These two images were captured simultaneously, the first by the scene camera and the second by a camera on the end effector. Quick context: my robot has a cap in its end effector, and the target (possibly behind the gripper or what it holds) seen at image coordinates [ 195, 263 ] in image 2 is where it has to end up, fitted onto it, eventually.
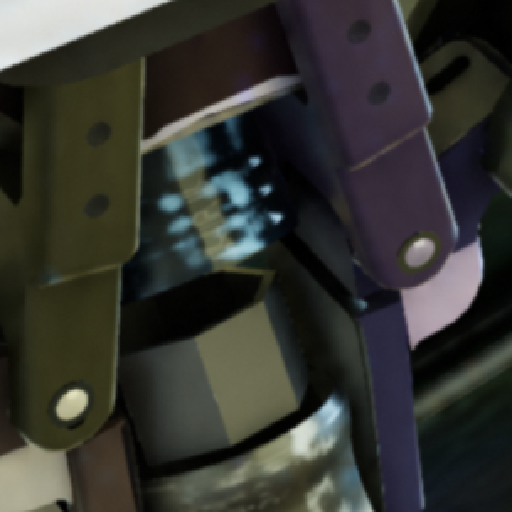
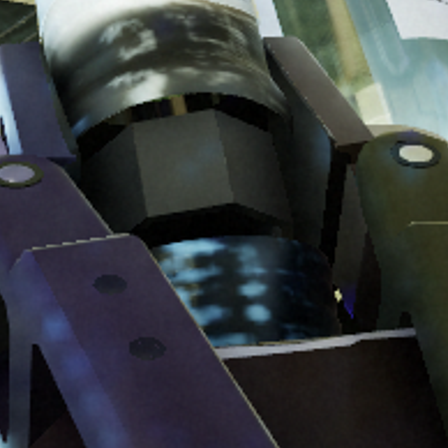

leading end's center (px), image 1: (173, 271)
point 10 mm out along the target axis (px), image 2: (207, 333)
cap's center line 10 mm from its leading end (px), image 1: (142, 192)
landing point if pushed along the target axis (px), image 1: (187, 312)
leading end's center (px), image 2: (198, 287)
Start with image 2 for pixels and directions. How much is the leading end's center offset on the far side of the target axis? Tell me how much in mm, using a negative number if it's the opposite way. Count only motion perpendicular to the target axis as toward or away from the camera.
-3.4
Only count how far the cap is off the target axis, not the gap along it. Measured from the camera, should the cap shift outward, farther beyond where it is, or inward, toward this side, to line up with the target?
Outward
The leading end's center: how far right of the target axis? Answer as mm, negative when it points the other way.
-0.1
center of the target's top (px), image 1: (170, 311)
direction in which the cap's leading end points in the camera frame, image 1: [0.36, 0.93, 0.12]
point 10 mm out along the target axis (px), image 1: (144, 234)
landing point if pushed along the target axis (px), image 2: (192, 250)
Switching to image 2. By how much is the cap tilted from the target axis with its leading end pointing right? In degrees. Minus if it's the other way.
3
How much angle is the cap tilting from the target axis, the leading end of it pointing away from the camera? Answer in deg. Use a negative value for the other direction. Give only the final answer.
-10
